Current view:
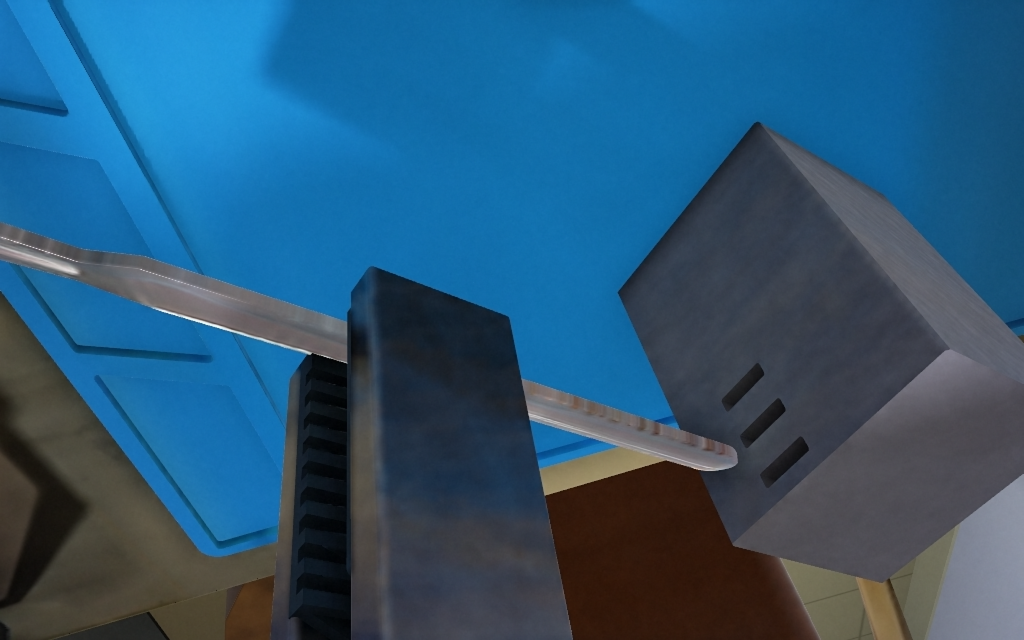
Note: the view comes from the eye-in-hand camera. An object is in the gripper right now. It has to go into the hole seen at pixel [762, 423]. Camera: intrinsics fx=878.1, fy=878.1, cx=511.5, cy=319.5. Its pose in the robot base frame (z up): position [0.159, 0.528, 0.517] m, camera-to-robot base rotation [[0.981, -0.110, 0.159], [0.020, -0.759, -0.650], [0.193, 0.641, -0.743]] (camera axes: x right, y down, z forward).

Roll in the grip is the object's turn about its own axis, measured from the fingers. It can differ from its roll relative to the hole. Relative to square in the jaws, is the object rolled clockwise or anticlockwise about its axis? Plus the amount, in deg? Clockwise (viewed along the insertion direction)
clockwise, 18°
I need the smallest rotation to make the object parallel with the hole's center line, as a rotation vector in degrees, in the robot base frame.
[0, -1, 0]
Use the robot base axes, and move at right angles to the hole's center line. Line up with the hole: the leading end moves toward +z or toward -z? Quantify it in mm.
-z, 3.8 mm
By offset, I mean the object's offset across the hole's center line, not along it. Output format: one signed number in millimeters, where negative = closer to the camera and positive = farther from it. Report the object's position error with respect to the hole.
2.0
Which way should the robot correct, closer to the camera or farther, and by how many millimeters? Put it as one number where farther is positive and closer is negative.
-2.0 mm
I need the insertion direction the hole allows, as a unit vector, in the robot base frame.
[0.86, -0.52, 0.00]
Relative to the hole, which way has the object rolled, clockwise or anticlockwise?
clockwise
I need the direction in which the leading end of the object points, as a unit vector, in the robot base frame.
[0.85, -0.52, -0.01]
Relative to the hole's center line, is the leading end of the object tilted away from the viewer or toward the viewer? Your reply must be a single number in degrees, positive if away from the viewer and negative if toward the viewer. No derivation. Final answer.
1
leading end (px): (729, 463)
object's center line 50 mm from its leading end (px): (511, 396)
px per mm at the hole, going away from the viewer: 3.9
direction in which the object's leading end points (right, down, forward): [0.82, 0.30, 0.48]
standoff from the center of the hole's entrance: 3.0 mm
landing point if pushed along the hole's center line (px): (740, 467)
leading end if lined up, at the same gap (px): (751, 419)
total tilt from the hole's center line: 1°
